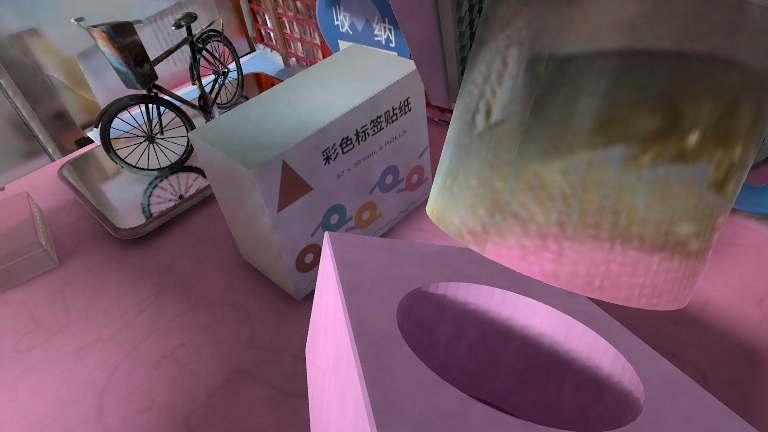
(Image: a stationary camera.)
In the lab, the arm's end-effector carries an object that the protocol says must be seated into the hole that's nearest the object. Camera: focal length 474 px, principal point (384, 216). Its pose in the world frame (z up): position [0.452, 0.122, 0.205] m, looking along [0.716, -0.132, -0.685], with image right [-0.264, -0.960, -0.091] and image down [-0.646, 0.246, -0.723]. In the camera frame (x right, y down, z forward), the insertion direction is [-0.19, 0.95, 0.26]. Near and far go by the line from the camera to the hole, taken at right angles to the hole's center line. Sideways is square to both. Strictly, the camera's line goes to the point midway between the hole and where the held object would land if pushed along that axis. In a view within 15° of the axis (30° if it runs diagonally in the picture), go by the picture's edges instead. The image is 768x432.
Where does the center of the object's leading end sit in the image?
(543, 246)

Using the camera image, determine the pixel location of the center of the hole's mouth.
(512, 338)

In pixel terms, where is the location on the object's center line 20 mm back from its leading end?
(578, 151)

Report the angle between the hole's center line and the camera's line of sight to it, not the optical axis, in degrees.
64.6

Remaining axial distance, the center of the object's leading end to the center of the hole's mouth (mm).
23.2 mm

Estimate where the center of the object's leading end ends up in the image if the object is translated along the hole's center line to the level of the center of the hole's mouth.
(514, 345)

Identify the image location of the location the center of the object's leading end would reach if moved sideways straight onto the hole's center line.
(540, 241)

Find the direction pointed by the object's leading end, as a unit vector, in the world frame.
[-0.35, 0.43, -0.83]

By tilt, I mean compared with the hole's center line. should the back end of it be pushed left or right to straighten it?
left

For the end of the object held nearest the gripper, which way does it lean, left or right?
right

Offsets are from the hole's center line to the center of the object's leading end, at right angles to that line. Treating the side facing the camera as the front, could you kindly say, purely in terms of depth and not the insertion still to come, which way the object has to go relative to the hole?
Toward the back

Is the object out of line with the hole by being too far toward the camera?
Yes

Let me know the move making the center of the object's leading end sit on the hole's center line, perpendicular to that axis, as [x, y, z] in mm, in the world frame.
[2.3, -0.8, -1.4]

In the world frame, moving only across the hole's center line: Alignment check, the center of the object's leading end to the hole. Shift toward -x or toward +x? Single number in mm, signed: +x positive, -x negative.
2.3

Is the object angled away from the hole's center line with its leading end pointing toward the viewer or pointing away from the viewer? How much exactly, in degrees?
1.4 deg toward

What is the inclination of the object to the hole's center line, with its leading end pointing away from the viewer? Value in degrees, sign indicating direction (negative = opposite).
-1.4
